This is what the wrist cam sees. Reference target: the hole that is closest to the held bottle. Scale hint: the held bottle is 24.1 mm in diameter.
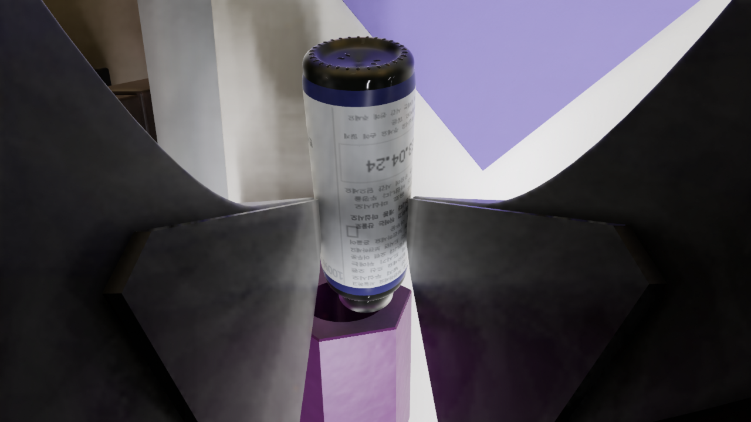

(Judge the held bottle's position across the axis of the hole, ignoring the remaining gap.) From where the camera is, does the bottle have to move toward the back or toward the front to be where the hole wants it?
back
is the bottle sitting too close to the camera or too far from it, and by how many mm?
too close to the camera, 13 mm
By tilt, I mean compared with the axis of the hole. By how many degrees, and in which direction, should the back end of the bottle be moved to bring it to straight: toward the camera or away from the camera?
16°, away from the camera
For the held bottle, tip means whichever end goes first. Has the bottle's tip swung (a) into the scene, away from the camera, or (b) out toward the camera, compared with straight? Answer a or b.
a
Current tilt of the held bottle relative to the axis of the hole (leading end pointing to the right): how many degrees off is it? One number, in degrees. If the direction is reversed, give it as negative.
1
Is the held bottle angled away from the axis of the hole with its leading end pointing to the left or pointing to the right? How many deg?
1° right
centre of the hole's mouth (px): (345, 299)
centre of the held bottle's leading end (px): (365, 291)
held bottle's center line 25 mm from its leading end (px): (363, 224)
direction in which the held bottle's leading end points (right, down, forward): [0.01, 0.80, 0.60]
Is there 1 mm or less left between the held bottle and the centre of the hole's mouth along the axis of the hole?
no
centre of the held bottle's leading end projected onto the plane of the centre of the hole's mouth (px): (366, 320)
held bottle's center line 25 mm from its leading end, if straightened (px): (364, 211)
